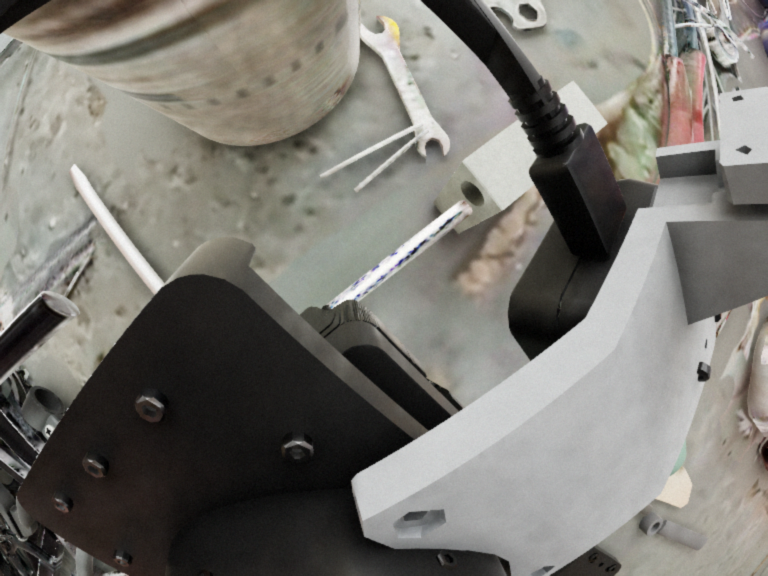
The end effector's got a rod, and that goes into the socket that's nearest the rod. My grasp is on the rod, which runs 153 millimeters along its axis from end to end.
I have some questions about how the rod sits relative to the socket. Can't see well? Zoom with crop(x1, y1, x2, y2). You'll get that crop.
crop(380, 170, 530, 320)
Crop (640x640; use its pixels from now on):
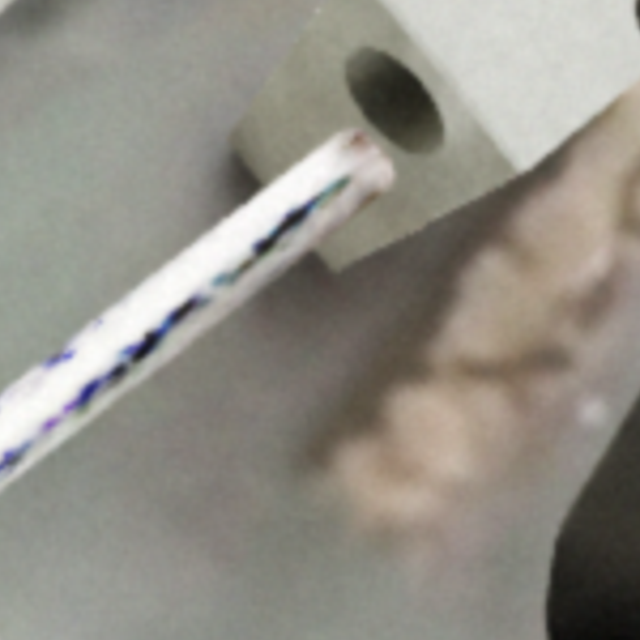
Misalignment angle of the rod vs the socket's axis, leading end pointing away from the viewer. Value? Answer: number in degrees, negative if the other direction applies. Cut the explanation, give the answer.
-6
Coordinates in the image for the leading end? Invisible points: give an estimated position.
[371, 155]
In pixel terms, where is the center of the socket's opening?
[392, 102]
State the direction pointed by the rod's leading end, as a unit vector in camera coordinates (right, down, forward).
[0.79, -0.61, -0.12]
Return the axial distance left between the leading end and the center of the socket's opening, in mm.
4.7 mm
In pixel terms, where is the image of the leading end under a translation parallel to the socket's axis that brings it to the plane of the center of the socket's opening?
[411, 123]
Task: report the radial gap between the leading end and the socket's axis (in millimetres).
2.4 mm
